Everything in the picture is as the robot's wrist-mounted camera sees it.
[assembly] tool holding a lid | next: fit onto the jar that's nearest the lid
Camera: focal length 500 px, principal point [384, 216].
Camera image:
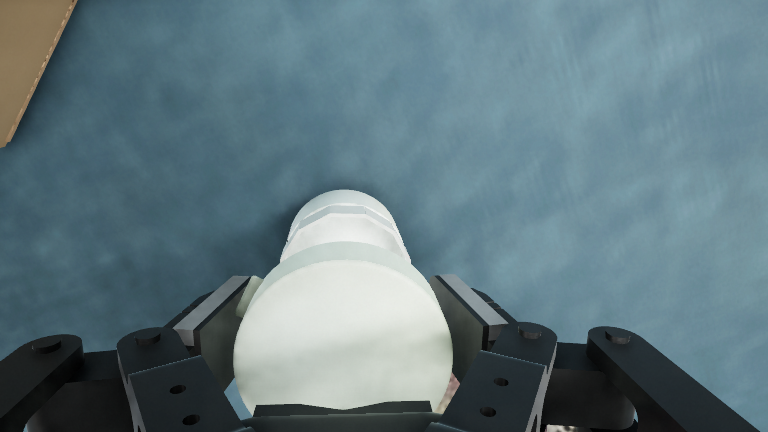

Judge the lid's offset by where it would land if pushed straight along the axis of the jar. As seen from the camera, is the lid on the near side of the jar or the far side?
near
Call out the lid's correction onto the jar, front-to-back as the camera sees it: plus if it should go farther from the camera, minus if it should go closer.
+6.7 mm
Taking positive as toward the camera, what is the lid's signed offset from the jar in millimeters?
+6.7 mm
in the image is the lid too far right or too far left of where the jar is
too far left
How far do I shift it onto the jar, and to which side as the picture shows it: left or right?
1.3 mm to the right
